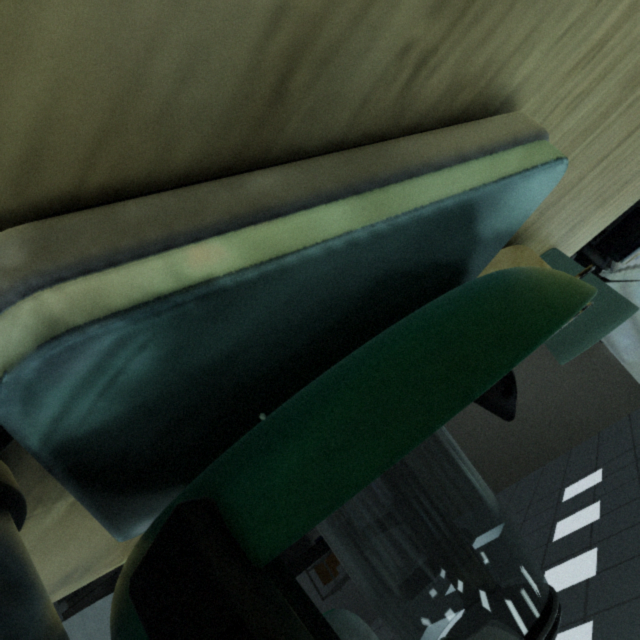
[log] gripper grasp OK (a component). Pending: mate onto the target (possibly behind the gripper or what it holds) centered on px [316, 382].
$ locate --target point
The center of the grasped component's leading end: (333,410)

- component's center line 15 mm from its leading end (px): (357,443)
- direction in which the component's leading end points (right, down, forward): [-0.59, -0.75, 0.29]
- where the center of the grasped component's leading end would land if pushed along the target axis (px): (323,395)
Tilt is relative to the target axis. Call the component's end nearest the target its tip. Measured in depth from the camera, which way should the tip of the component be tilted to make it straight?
Away from the camera
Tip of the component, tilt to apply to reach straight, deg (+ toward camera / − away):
-3°
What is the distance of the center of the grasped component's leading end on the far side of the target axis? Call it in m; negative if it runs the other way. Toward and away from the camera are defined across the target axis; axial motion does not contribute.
0.025
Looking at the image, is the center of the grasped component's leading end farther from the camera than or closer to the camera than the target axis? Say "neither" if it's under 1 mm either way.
farther
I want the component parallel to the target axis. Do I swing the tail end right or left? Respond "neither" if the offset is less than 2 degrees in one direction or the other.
neither
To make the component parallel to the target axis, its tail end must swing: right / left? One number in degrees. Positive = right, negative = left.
-1
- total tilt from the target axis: 3 degrees
